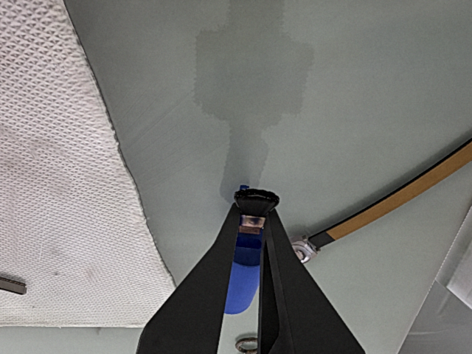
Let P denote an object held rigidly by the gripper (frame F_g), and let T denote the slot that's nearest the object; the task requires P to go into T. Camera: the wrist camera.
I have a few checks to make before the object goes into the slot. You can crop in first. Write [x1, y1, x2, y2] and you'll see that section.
[180, 150, 300, 270]
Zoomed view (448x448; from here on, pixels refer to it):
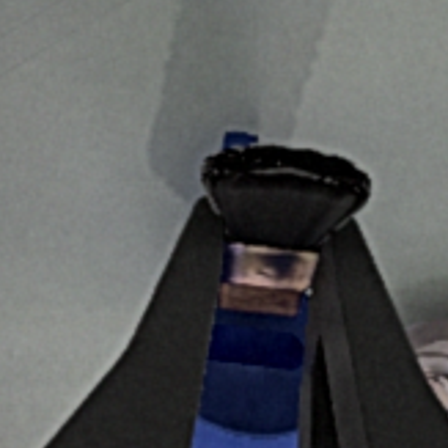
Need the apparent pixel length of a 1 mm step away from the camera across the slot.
5.7
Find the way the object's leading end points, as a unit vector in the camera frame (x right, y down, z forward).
[-0.06, 0.53, 0.85]
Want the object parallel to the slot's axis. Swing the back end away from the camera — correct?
yes
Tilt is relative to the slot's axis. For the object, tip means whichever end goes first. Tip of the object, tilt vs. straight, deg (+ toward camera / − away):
-19°
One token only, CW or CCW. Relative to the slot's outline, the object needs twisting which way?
CCW
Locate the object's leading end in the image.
(257, 304)
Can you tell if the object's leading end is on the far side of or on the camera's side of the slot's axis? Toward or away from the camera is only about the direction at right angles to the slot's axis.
far side
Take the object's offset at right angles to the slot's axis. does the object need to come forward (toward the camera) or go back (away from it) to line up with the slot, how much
forward, 4.8 mm
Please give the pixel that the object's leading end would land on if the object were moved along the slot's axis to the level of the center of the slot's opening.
(252, 319)
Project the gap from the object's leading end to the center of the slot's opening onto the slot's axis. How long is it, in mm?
3.3 mm
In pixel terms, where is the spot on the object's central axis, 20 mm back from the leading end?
(272, 241)
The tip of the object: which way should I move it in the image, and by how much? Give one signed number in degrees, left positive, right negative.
2°
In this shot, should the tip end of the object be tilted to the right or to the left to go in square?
It should be tilted to the left.
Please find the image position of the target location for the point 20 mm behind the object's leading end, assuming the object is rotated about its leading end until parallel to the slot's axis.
(291, 203)
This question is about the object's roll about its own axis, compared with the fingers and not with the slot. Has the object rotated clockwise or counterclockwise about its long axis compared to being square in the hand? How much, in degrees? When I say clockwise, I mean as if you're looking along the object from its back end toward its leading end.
0°
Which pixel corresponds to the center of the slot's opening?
(248, 346)
